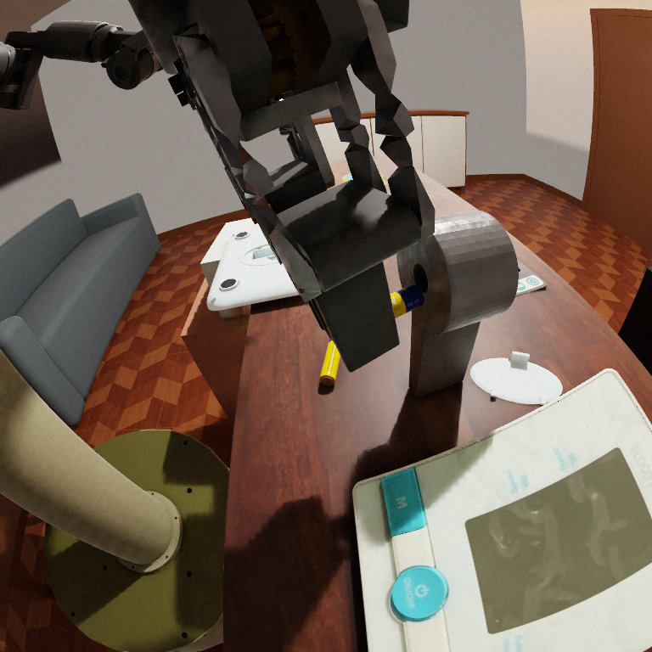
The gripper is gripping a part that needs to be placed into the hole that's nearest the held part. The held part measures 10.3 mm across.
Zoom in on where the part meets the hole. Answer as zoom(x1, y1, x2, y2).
zoom(360, 250, 470, 360)
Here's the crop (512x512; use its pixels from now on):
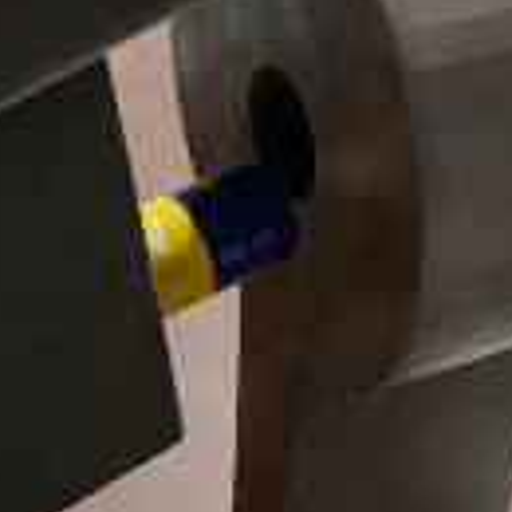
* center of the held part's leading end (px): (281, 201)
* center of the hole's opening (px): (280, 133)
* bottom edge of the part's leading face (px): (301, 247)
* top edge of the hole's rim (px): (262, 64)
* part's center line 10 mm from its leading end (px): (195, 243)
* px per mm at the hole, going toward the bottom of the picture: 10.3
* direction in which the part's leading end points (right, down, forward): [0.90, -0.42, 0.13]
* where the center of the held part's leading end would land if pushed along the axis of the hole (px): (308, 194)
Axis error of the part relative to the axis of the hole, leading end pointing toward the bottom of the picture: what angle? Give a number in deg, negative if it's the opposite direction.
-10
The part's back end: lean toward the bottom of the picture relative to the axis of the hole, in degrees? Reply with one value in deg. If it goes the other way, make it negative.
10
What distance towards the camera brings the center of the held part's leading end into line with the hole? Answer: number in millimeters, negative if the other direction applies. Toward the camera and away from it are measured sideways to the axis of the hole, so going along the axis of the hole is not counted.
-2.6
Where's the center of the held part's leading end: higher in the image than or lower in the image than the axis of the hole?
lower
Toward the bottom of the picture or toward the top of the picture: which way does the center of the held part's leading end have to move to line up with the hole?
up
